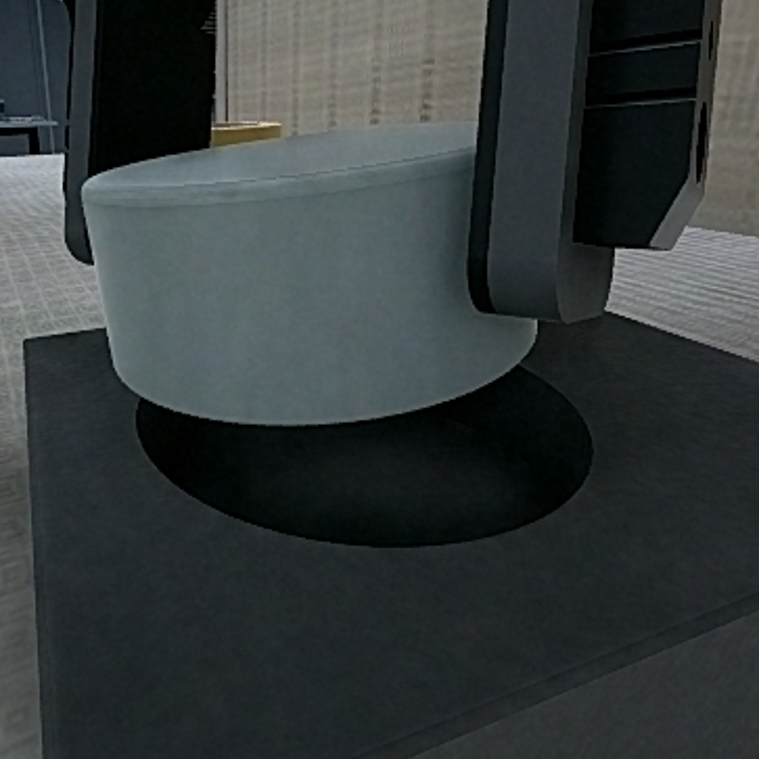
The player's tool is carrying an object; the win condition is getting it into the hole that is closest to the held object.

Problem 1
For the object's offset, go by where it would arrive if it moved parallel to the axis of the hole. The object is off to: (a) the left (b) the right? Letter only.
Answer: a
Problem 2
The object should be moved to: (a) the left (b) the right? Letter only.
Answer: b
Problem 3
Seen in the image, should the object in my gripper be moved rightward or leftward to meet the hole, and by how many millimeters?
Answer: Rightward, 5 mm
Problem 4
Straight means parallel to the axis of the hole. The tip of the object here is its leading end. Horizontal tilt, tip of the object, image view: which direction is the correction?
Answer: Left
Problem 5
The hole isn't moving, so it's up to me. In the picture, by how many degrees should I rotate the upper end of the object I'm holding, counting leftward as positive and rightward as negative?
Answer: -6°
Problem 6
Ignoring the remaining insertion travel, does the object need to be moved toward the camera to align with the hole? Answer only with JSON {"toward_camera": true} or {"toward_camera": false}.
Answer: {"toward_camera": true}
